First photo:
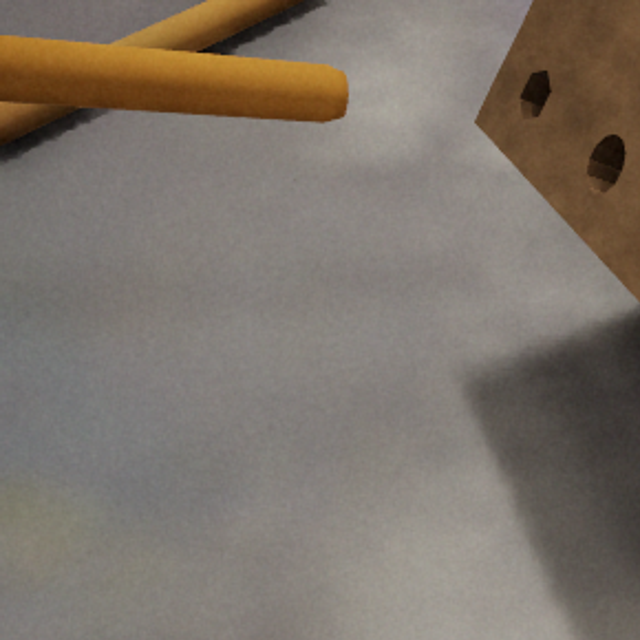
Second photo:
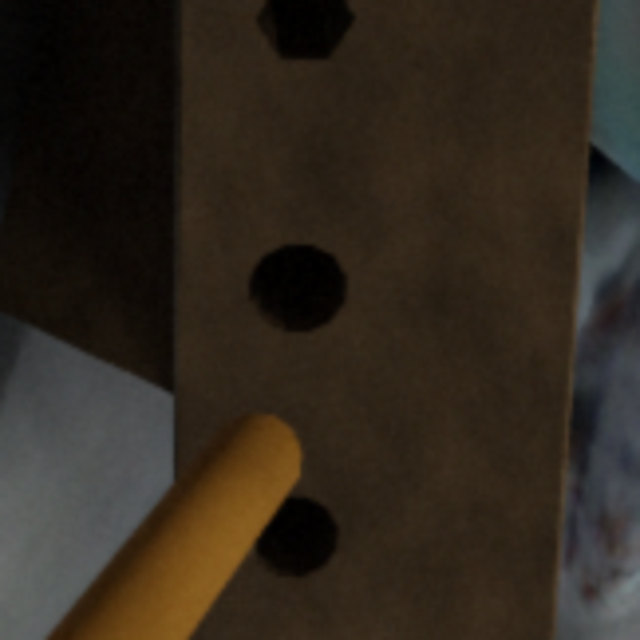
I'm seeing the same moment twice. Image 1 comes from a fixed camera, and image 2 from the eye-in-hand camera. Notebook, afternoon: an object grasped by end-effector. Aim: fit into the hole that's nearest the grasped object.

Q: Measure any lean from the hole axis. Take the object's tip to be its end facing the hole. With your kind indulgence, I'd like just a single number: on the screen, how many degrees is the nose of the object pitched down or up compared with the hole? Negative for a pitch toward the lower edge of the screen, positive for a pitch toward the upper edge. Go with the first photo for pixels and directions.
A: +15°
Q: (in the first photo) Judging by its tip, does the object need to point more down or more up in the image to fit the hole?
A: down
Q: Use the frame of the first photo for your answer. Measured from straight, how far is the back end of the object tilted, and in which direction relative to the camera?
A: 9°, away from the camera
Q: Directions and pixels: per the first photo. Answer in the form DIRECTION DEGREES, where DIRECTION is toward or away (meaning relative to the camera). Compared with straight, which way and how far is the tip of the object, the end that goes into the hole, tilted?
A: toward 9
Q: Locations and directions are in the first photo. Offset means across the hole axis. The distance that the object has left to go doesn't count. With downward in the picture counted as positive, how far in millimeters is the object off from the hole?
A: +3.2 mm
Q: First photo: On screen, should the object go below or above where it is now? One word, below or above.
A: above
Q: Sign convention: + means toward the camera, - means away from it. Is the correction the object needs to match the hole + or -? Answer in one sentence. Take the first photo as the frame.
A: The correction is +.
